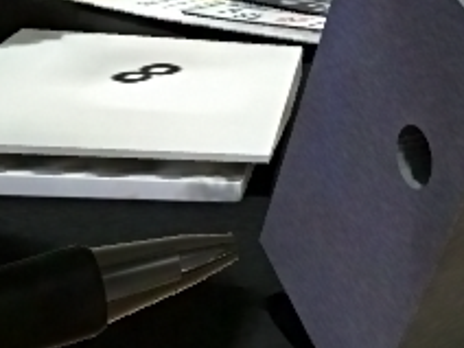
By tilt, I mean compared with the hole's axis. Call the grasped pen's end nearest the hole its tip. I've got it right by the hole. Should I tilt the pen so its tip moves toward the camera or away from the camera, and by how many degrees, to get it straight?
Tip away from the camera, 3°
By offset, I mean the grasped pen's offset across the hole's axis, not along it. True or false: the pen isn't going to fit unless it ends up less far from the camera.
True
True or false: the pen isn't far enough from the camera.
False
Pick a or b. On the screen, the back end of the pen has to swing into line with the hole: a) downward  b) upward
b
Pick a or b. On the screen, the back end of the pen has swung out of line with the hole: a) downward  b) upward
a
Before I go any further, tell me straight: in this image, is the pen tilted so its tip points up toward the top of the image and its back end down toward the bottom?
Yes
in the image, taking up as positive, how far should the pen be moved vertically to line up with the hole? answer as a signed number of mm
+7 mm
